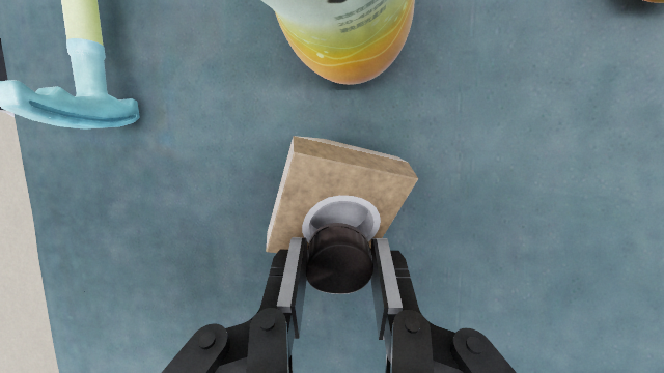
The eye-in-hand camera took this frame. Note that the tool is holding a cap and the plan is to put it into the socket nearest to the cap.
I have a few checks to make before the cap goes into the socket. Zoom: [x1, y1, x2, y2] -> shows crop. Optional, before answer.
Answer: [260, 170, 400, 310]
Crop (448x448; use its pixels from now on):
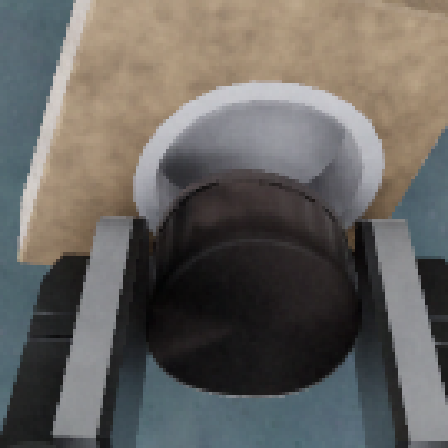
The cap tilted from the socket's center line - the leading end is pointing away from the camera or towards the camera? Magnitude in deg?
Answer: away, 15°
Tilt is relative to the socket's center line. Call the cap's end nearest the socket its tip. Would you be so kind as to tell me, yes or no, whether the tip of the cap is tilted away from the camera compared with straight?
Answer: Yes
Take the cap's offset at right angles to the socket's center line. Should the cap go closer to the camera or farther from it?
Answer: Closer
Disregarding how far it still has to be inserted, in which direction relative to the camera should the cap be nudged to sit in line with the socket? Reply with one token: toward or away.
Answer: toward
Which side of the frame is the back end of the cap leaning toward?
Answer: Left
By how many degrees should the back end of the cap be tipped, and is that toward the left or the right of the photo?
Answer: 5°, toward the right.
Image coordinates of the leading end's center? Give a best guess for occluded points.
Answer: [248, 253]
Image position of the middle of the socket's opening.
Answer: [257, 181]
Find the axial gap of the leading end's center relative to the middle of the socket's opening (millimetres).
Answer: 4.9 mm
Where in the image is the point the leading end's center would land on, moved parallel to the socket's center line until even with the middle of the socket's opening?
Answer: [243, 229]
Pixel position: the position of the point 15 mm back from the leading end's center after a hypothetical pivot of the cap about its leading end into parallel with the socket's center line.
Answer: [263, 336]
